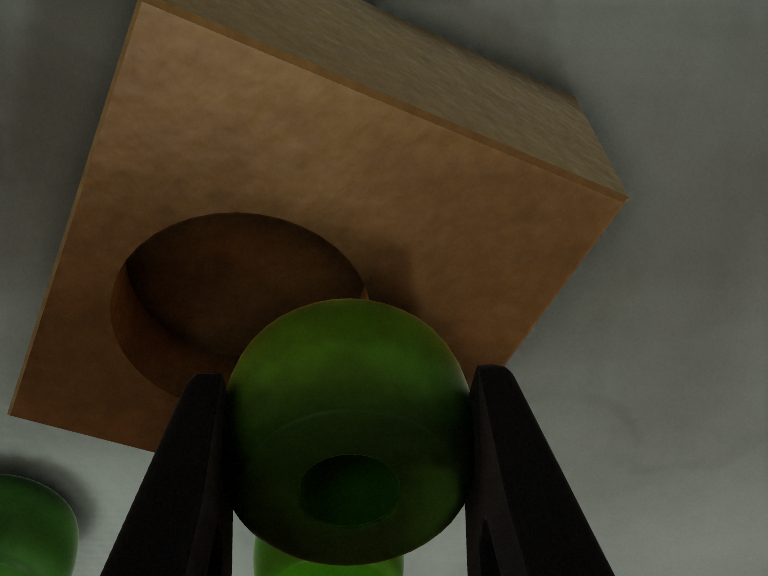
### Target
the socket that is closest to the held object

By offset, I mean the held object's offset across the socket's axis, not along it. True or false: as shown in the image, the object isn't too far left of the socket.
True

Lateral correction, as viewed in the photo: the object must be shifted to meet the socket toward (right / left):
Left

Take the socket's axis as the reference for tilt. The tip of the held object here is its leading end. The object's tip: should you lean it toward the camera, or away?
toward

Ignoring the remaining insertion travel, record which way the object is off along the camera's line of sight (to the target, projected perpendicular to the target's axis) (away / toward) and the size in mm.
Away, 3.3 mm

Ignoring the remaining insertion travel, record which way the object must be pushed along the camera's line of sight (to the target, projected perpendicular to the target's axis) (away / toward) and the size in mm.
Toward, 3.3 mm

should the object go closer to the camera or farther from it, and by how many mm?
closer to the camera, 3.3 mm
